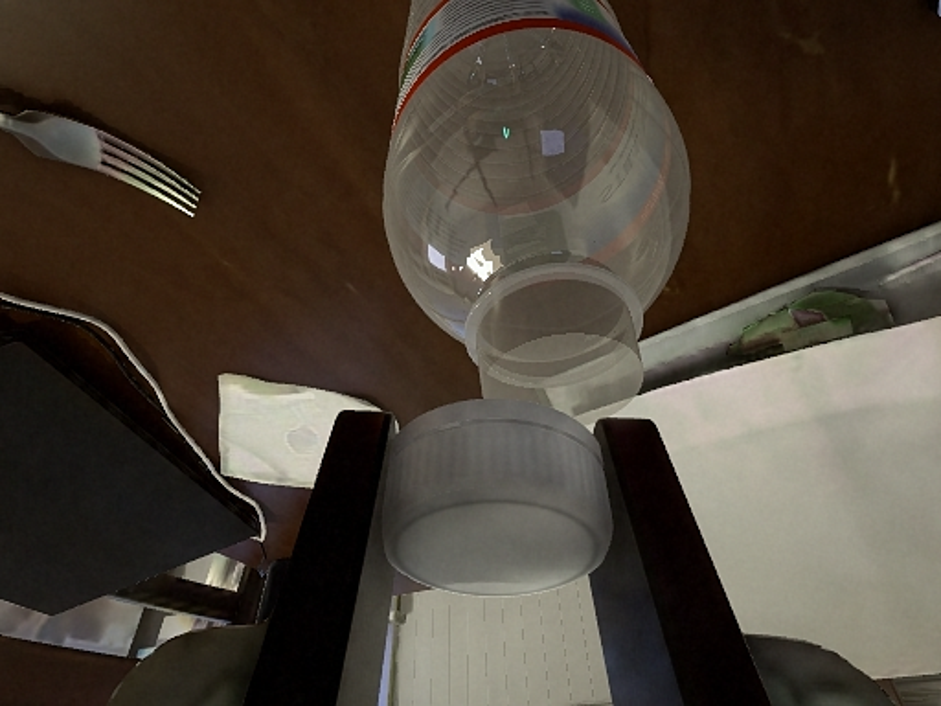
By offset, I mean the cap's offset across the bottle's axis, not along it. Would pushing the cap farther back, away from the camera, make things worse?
No

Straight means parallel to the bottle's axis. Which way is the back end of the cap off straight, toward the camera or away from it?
Toward the camera, by 6°.

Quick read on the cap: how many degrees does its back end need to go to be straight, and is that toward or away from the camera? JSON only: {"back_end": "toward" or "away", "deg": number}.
{"back_end": "away", "deg": 6}

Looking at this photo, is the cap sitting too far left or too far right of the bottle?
It's sitting too far left.
